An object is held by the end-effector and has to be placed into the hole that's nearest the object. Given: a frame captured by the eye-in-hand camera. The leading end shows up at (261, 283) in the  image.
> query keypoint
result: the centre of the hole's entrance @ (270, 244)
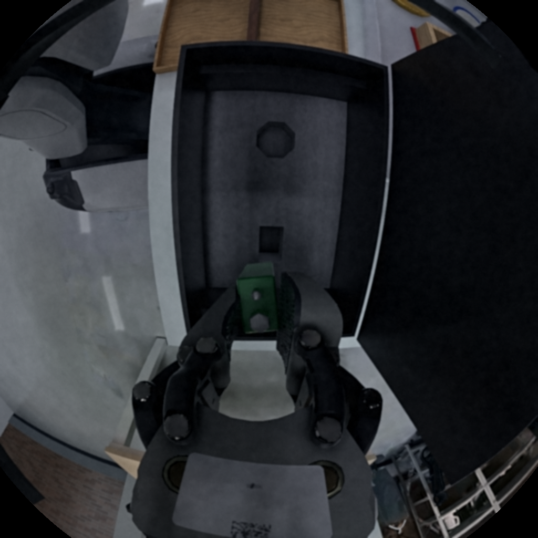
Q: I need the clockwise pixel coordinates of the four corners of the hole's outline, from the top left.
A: (259, 225), (284, 226), (281, 261), (258, 261)

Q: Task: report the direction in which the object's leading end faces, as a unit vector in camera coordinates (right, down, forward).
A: [-0.01, -0.16, 0.99]

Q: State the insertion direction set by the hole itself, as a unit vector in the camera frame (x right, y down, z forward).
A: [-0.07, -0.38, 0.92]

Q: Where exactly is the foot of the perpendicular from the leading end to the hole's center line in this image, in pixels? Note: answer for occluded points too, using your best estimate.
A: (275, 262)

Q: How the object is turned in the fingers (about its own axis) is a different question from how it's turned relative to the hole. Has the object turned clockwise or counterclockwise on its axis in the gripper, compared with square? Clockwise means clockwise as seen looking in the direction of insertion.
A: counterclockwise

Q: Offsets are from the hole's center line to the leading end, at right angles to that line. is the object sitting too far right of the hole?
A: no

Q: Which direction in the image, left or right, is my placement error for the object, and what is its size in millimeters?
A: Left, 12.5 mm

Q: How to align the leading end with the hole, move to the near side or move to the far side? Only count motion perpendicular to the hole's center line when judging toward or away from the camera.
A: near side

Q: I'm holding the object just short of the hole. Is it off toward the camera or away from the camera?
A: It's off away from the camera.

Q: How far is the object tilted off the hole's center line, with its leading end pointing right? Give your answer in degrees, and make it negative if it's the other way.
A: +1

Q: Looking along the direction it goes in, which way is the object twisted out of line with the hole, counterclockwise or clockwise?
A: It's twisted 8° counterclockwise out of line.

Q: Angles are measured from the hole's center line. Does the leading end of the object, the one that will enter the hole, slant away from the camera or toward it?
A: away

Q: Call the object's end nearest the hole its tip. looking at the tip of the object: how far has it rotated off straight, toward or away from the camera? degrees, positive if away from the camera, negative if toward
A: +14°
